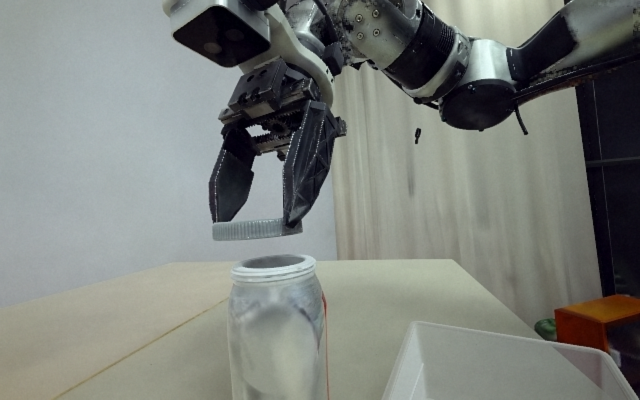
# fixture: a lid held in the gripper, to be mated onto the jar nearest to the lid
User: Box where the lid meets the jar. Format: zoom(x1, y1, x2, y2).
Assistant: zoom(170, 150, 340, 320)
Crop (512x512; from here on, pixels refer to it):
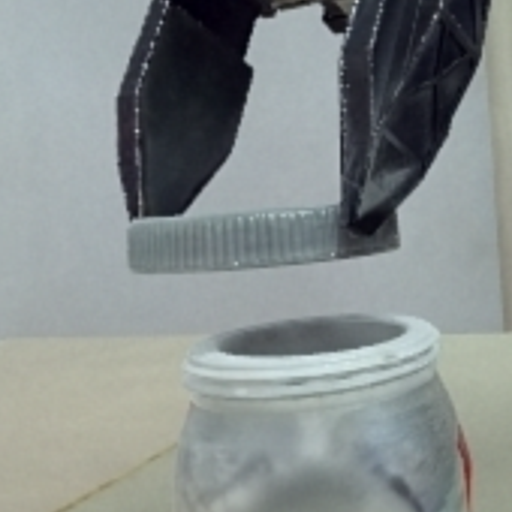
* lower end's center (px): (269, 258)
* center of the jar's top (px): (314, 334)
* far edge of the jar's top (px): (311, 315)
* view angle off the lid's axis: 86.8°
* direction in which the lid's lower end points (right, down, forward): [0.08, 1.00, -0.06]
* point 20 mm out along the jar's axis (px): (308, 223)
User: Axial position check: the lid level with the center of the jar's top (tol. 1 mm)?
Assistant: no
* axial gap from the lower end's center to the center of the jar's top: 13.3 mm
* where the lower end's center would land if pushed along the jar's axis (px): (273, 328)
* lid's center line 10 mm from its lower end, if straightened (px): (266, 207)
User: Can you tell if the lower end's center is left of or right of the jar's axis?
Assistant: left
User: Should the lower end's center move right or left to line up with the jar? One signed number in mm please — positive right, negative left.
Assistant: 7.5
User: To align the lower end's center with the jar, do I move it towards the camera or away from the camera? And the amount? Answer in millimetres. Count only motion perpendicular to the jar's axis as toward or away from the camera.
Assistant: Hard to tell from this view: somewhere between 13.0 mm towards and 0.0 mm. I'd look again from closer, or from another side.
